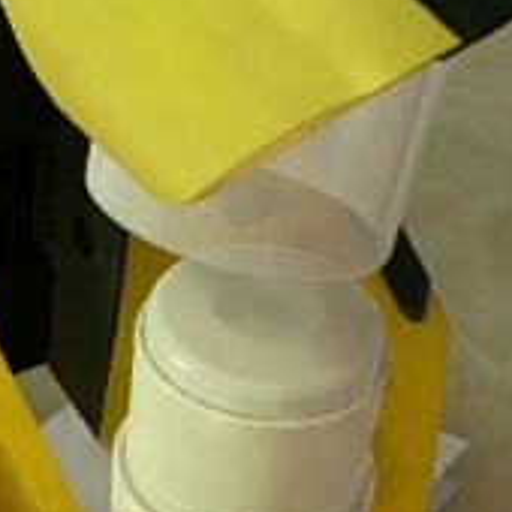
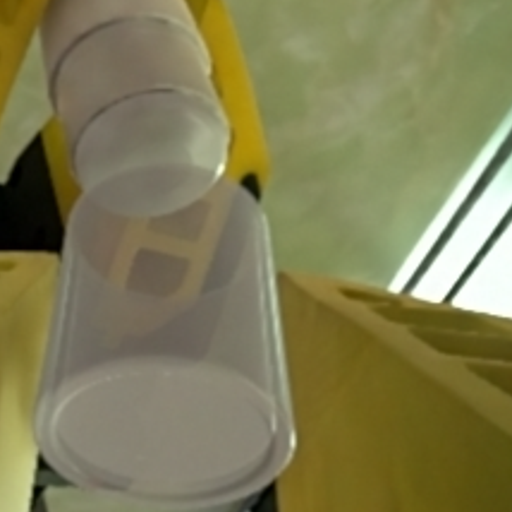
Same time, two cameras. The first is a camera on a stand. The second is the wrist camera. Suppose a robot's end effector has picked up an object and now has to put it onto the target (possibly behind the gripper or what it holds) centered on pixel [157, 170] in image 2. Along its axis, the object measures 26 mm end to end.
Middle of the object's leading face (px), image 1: (240, 212)
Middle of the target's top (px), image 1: (268, 305)
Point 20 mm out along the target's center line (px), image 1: (297, 95)
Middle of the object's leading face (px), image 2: (167, 235)
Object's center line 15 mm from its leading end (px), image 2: (164, 340)
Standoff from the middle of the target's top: 8 mm
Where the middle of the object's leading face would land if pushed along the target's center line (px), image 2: (153, 189)
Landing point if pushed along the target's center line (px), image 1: (231, 288)
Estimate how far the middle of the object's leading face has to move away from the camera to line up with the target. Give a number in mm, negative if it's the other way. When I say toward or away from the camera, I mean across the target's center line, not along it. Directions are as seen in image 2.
-3
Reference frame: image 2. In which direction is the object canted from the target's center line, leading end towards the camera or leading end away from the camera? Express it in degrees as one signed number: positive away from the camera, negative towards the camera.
6
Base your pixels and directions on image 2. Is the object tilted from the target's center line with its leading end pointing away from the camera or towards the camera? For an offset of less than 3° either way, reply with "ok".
Away
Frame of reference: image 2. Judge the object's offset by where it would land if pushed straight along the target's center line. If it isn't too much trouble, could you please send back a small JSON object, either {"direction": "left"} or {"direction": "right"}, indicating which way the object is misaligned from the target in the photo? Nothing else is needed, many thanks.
{"direction": "left"}
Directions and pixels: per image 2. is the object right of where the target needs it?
no
